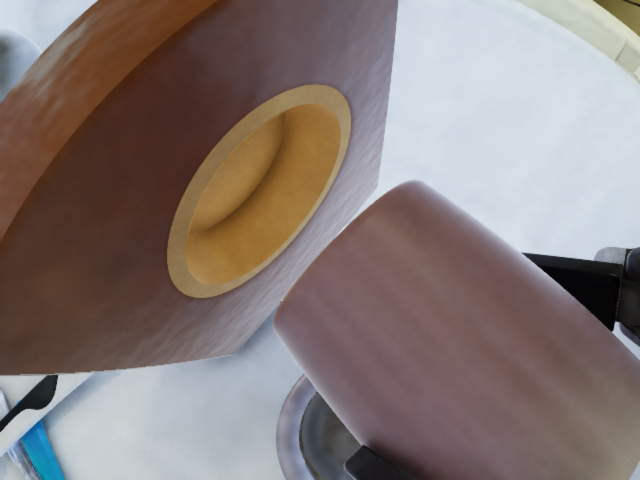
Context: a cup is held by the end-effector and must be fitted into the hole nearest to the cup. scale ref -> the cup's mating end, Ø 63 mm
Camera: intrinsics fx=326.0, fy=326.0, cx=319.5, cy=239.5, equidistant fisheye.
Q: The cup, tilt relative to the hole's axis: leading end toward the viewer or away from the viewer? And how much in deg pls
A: 0 degrees
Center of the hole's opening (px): (273, 202)
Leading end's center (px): (347, 255)
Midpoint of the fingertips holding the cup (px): (438, 356)
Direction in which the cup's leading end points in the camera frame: [-0.69, -0.68, 0.26]
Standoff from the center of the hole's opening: 27.0 mm
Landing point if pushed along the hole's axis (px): (276, 199)
